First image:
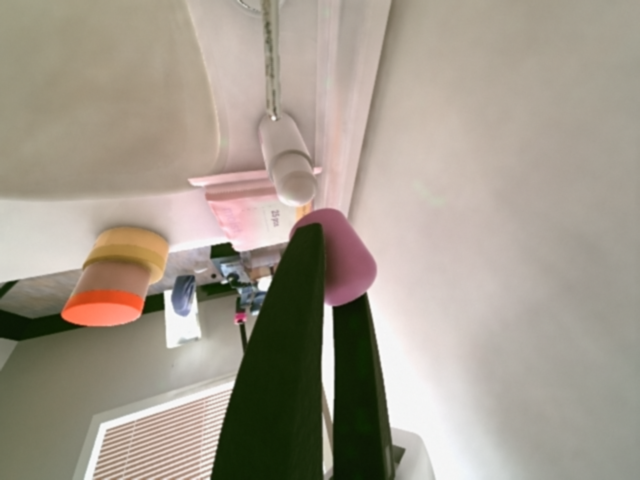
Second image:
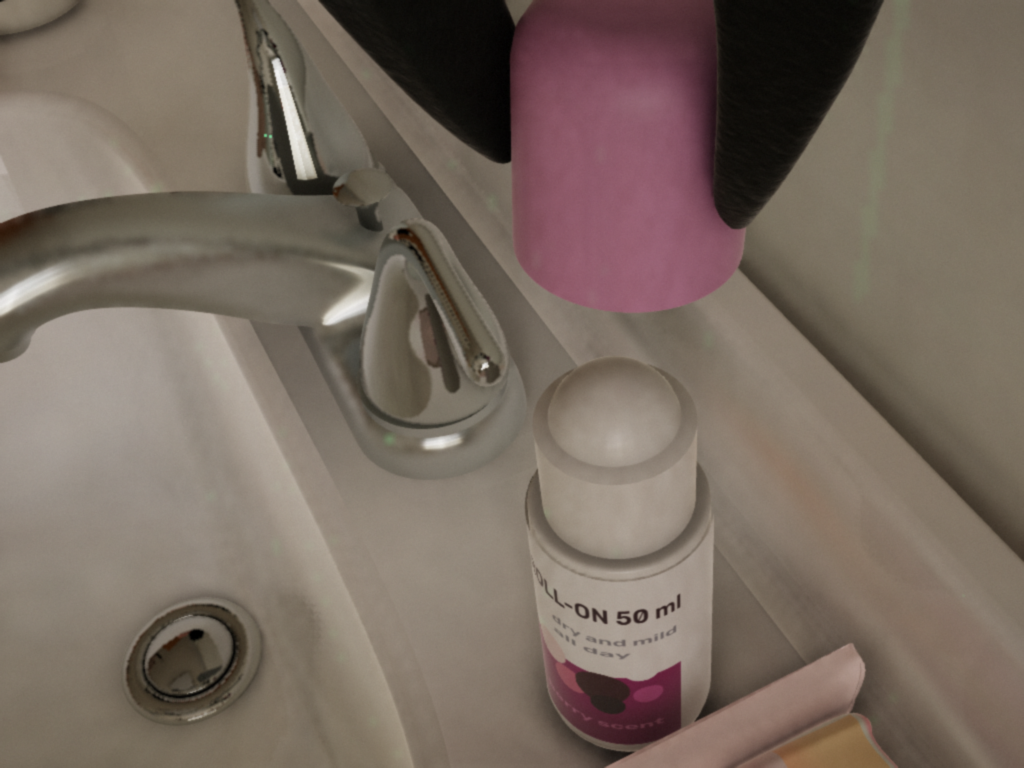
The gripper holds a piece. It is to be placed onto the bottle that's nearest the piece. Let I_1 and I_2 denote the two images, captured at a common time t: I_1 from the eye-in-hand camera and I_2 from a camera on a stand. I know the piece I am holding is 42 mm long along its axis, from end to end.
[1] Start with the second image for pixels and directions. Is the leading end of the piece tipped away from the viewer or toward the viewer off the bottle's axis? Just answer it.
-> toward

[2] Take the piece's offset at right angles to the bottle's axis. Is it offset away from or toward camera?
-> Away

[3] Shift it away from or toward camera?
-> Toward

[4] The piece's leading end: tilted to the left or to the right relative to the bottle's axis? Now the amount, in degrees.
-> 4.0° left
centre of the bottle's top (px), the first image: (301, 199)
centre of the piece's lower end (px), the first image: (318, 232)
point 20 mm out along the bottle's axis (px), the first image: (308, 219)
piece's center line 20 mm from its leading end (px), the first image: (332, 258)
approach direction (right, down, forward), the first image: [-0.27, -0.75, 0.60]
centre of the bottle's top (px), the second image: (612, 378)
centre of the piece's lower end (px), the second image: (627, 240)
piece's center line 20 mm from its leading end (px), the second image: (632, 131)
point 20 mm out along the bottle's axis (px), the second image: (608, 297)
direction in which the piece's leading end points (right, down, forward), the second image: [0.02, 0.73, 0.68]
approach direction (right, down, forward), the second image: [0.09, 0.67, 0.74]
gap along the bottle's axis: 31.5 mm
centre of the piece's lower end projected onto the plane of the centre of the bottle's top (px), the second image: (632, 372)
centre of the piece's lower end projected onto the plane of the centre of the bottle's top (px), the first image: (306, 199)

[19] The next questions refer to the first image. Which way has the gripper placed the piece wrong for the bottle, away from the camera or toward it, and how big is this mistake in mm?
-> Away from the camera, 1.5 mm.
